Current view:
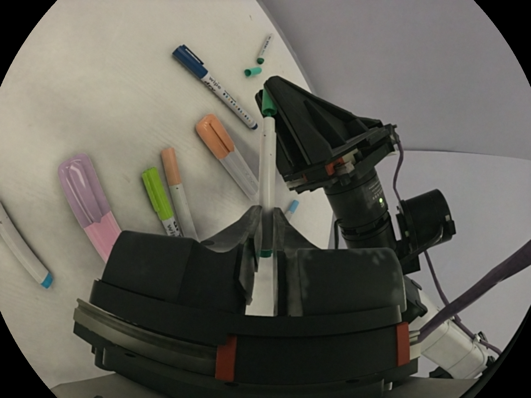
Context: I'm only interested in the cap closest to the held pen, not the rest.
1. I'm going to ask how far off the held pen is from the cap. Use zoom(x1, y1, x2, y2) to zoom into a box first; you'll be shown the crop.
zoom(230, 90, 330, 190)
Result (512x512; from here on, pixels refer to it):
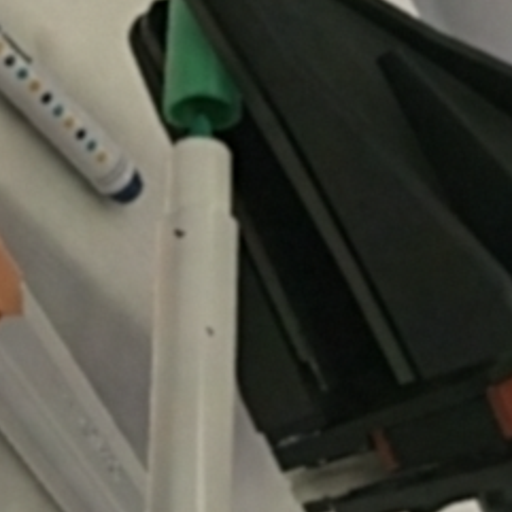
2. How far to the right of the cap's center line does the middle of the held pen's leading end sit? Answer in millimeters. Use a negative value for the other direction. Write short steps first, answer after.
Leading end at (200, 115), cap at (201, 112)
Gap along the axis ≈ 0.7 mm
Pushed straight in, it lands at (200, 112)
Its miss has a component of 1.1 px to the left
Scale that way ≈ 6.38 px/mm
Offset = 1.1 / 6.38 = 0.2 mm
=> -0.2
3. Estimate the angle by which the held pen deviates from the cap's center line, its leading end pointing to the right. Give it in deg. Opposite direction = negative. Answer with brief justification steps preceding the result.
Leading end at (200, 115)
50 mm back along its center line: (191, 423)
If it were straight, that would be at (187, 419)
The difference has a component of 4.9 px to the right
At about 7.01 px/mm, that's 4.9 / 7.01 = 0.7 mm
Its rear end leans asin(0.7 / 50) = 1° that way, so its leading end points to the left
=> -1
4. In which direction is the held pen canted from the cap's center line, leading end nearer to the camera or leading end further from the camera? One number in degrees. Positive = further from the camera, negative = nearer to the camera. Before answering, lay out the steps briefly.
Leading end at (200, 115)
50 mm back along its center line: (191, 423)
If it were straight, that would be at (187, 419)
The difference has a component of 4.9 px further from the camera
At about 1.76 px/mm, that's 4.9 / 1.76 = 2.8 mm
Its rear end leans asin(2.8 / 50) = 3° that way, so its leading end points nearer to the camera
=> -3
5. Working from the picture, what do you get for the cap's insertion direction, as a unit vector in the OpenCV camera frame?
[0.04, -0.99, 0.12]
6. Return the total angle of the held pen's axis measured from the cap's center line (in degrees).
3°
